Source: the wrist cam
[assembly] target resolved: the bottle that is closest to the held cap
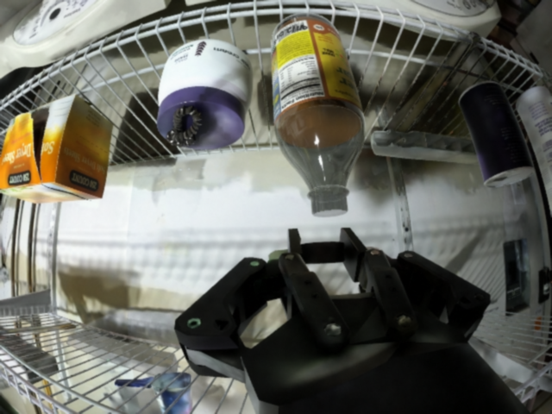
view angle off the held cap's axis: 84°

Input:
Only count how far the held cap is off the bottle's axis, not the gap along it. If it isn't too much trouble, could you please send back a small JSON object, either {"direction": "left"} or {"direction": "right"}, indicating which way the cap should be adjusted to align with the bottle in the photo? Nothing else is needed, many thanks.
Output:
{"direction": "right"}

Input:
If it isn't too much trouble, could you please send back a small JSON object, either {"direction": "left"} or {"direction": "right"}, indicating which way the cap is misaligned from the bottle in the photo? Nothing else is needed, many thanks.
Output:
{"direction": "left"}
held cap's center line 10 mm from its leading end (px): (322, 259)
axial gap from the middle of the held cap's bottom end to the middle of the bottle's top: 19.8 mm
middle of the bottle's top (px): (329, 214)
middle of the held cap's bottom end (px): (321, 244)

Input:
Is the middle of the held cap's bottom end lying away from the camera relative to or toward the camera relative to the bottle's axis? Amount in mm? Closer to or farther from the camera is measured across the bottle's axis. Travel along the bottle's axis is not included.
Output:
Can't tell exactly from this view: somewhere between 2.0 mm toward and 12.0 mm away. I'd look again from closer, or from another side.
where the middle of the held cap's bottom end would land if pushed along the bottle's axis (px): (320, 215)

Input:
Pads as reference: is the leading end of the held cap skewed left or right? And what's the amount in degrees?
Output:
0°

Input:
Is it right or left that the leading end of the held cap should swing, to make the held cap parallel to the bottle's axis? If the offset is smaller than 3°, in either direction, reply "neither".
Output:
neither
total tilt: 1°
